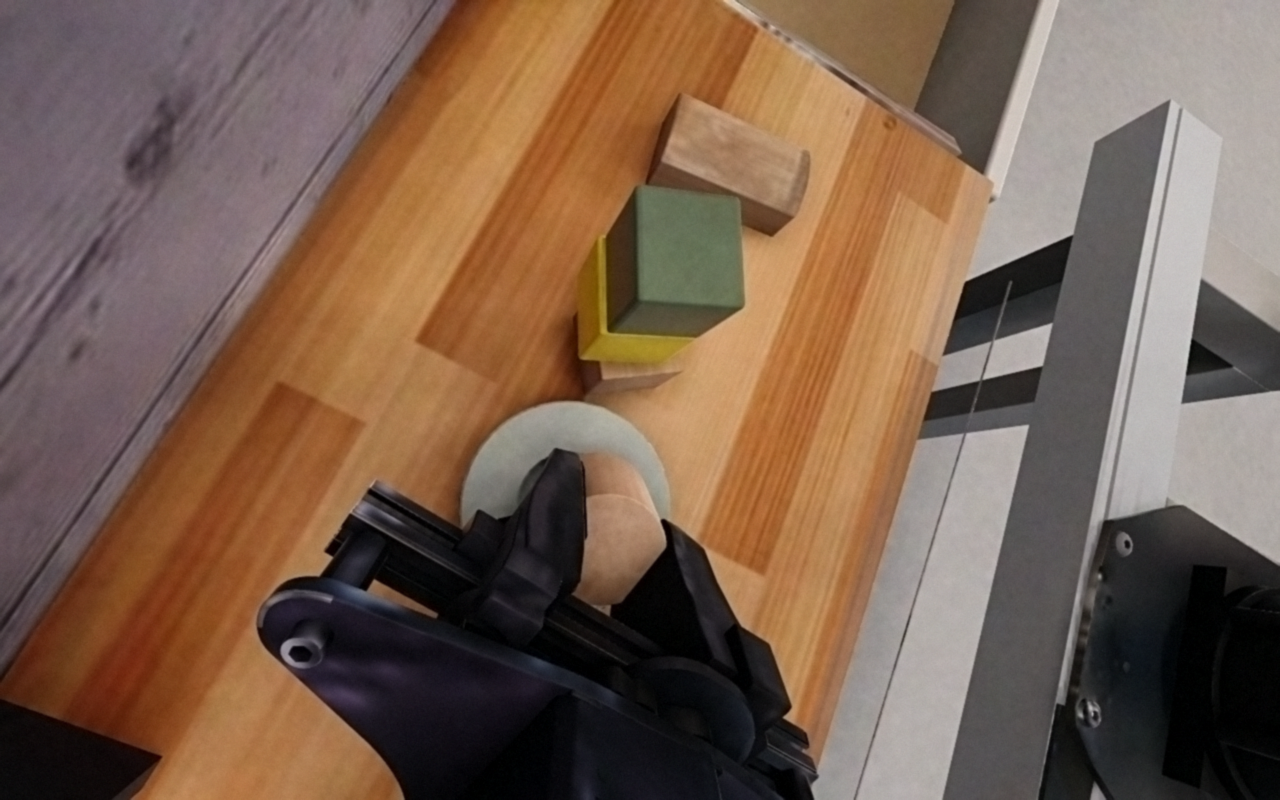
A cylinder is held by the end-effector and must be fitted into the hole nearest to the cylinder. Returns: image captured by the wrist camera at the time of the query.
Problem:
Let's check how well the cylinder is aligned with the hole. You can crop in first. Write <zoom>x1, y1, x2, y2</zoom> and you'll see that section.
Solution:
<zoom>490, 400, 720, 630</zoom>
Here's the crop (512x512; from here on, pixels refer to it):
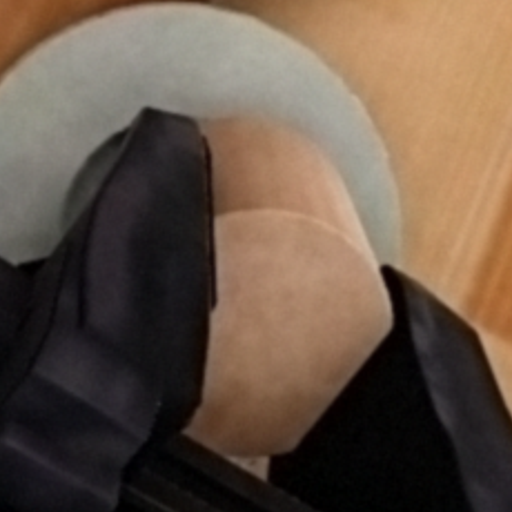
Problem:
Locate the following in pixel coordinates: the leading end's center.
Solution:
(237, 224)
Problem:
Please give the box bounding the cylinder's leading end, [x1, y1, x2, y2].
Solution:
[120, 116, 350, 327]
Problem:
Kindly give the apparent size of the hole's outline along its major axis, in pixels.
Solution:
245 px
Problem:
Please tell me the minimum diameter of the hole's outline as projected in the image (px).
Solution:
237 px
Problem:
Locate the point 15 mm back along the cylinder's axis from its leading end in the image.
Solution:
(246, 279)
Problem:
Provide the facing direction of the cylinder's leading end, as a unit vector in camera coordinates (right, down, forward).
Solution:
[-0.14, -0.25, 0.96]
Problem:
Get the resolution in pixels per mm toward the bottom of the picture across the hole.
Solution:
7.9
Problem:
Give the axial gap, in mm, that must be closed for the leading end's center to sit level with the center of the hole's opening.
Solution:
Unclear from nearly end-on: roughly 0 to 16 mm. A side view would settle it.
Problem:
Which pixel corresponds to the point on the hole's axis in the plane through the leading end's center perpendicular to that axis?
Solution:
(194, 235)
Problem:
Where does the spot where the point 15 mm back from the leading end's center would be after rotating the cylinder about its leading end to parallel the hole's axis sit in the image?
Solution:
(267, 222)
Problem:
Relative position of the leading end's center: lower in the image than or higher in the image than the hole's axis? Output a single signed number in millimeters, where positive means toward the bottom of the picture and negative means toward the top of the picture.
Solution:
-1.3
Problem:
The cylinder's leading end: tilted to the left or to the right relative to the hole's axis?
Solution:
Right
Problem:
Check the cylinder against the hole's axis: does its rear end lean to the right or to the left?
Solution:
Left
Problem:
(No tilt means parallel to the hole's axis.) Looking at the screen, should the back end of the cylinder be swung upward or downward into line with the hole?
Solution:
upward
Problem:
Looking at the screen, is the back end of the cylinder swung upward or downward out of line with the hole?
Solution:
downward
